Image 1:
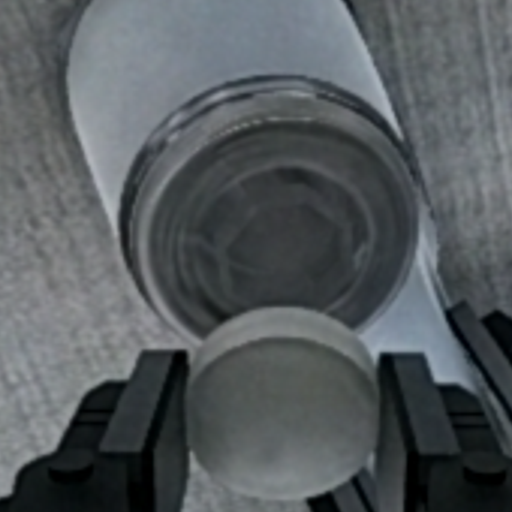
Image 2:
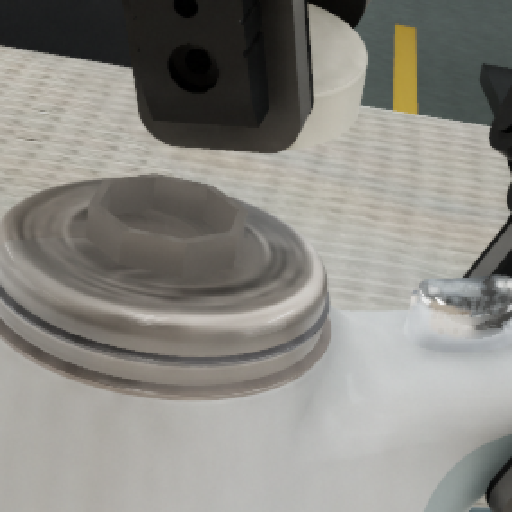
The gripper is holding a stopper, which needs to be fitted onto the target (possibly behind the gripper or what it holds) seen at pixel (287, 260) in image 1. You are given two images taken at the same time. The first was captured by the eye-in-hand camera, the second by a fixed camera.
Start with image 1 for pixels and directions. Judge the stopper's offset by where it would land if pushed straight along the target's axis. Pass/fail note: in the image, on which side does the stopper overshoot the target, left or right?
Left
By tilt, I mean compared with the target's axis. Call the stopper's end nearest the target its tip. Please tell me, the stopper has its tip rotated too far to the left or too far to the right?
Too far to the right.
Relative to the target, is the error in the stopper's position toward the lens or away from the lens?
Away from the lens
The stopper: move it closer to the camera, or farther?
Closer
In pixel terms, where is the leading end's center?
(282, 390)
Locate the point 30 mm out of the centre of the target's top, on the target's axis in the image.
(322, 352)
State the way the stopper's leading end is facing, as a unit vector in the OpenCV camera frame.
[-0.03, -0.42, 0.91]
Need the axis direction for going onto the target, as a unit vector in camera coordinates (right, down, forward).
[-0.20, -0.41, 0.89]
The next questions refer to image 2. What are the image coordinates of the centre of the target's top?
(169, 206)
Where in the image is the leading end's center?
(254, 92)
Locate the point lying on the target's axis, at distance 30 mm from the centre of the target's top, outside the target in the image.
(196, 14)
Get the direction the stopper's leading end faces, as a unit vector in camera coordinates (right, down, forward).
[-0.13, 0.74, 0.66]
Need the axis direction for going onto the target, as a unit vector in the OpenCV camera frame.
[-0.17, 0.84, 0.52]
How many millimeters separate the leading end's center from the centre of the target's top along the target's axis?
23 mm
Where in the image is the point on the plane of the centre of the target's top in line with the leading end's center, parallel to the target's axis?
(231, 235)
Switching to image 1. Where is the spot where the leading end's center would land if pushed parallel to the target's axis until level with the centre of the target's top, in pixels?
(261, 318)
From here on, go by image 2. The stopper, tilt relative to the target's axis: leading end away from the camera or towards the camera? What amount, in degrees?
10° away
